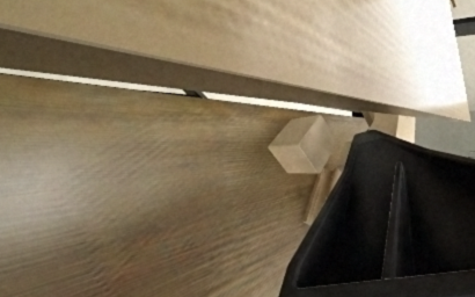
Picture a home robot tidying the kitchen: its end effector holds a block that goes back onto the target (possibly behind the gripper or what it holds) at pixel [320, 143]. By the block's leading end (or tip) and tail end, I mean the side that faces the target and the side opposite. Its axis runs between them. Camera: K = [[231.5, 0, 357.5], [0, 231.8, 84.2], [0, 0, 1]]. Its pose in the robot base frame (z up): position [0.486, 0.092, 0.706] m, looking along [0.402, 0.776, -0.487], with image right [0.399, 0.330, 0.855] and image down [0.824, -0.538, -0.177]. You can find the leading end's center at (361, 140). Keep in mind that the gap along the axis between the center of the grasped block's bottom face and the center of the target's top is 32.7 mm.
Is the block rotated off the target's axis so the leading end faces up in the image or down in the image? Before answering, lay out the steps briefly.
Leading end at (361, 140)
20 mm back along its center line: (391, 136)
If it were straight, that would be at (391, 138)
The difference has a component of 2.1 px up in the image
At about 1.77 px/mm, that's 2.1 / 1.77 = 1.2 mm
Its tail end leans asin(1.2 / 20) = 3° that way, so its leading end points down in the image
Answer: down
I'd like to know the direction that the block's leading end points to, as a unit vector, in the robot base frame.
[-0.02, -0.11, -0.99]
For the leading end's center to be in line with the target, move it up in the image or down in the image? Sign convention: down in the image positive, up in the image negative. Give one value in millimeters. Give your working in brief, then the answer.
Leading end at (361, 140), target at (320, 143)
Gap along the axis ≈ 32.7 mm
Pushed straight on, it lands at (320, 143)
Its miss has a component of 0.1 px down in the image
Scale that way ≈ 1.5 px/mm
Offset = 0.1 / 1.5 = 0.1 mm
Answer: -0.1
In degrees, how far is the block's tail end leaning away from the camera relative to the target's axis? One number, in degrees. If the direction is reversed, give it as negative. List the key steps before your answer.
Leading end at (361, 140)
20 mm back along its center line: (391, 136)
If it were straight, that would be at (391, 138)
The difference has a component of 1.3 px farther from the camera
At about 0.68 px/mm, that's 1.3 / 0.68 = 1.9 mm
Its tail end leans asin(1.9 / 20) = 5° that way, so its leading end points closer to the camera
Answer: 5
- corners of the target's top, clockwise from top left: (320, 113), (338, 142), (319, 176), (298, 145)
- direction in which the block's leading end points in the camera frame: [-0.89, 0.22, 0.39]
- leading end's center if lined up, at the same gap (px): (361, 140)
